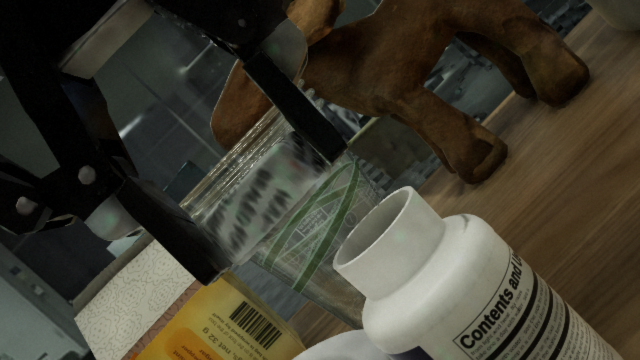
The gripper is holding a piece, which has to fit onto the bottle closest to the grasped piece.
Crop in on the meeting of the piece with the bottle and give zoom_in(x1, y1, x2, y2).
zoom_in(150, 60, 450, 360)
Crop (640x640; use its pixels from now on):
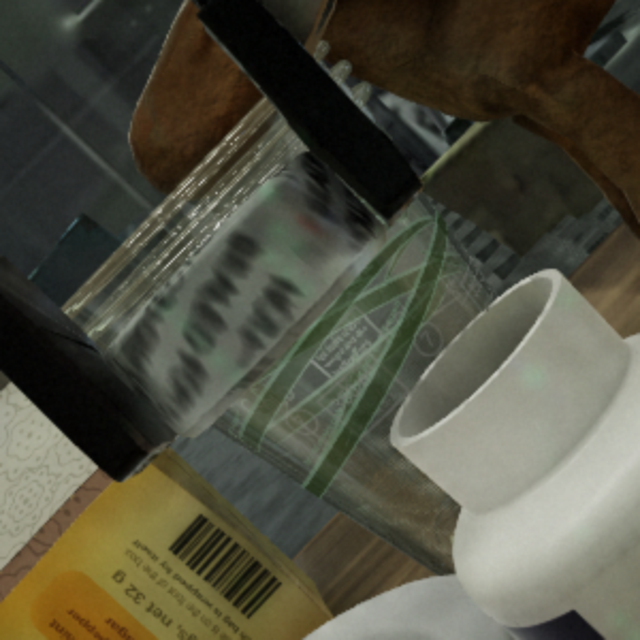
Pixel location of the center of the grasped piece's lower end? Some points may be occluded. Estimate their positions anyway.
(291, 338)
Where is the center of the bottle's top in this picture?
(473, 355)
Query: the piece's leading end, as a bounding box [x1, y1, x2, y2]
[188, 236, 392, 443]
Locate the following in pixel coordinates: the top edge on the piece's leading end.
(392, 235)
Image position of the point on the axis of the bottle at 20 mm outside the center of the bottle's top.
(363, 249)
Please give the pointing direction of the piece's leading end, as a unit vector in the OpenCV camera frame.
[0.71, 0.70, 0.03]
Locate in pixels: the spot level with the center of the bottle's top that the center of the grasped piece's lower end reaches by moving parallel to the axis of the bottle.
(383, 426)
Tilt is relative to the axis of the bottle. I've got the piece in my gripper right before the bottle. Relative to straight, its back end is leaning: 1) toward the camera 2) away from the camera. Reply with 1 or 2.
2
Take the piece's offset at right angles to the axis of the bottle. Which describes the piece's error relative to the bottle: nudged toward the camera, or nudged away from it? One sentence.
It's nudged away from the camera.
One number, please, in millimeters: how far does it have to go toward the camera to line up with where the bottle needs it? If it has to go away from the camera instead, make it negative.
+9 mm
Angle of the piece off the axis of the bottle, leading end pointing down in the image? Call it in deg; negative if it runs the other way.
1
